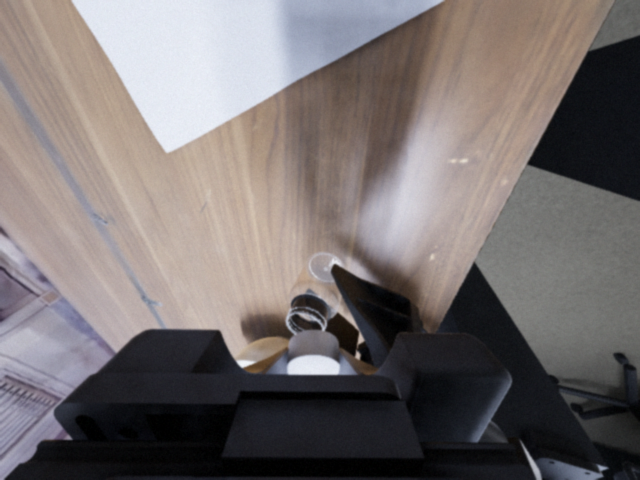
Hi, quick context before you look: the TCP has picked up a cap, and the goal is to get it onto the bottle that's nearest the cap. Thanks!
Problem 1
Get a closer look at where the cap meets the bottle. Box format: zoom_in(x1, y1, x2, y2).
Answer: zoom_in(260, 240, 400, 380)
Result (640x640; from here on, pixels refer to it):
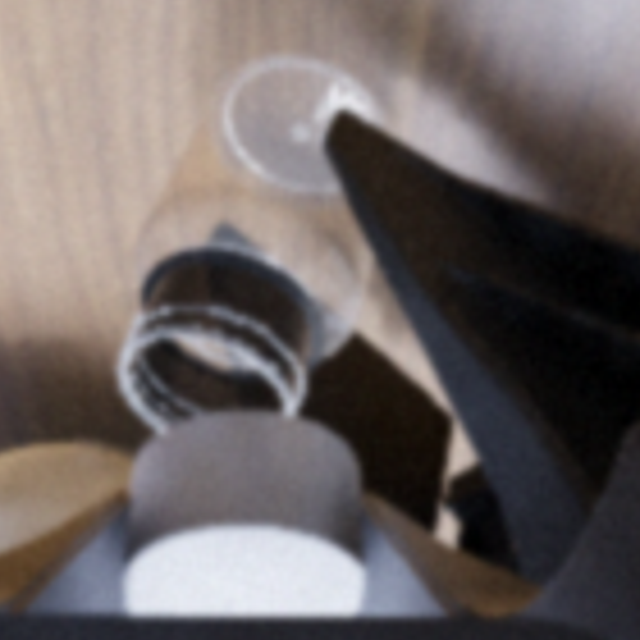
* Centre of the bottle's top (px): (203, 398)
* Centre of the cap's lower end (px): (251, 475)
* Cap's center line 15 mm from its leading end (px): (250, 573)
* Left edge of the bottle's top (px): (115, 366)
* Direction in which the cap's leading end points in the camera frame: [-0.01, -0.54, 0.84]
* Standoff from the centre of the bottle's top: 11 mm
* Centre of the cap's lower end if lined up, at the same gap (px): (183, 455)
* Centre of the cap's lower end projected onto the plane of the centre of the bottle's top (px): (268, 417)
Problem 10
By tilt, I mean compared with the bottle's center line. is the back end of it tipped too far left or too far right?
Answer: right
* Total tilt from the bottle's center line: 15°
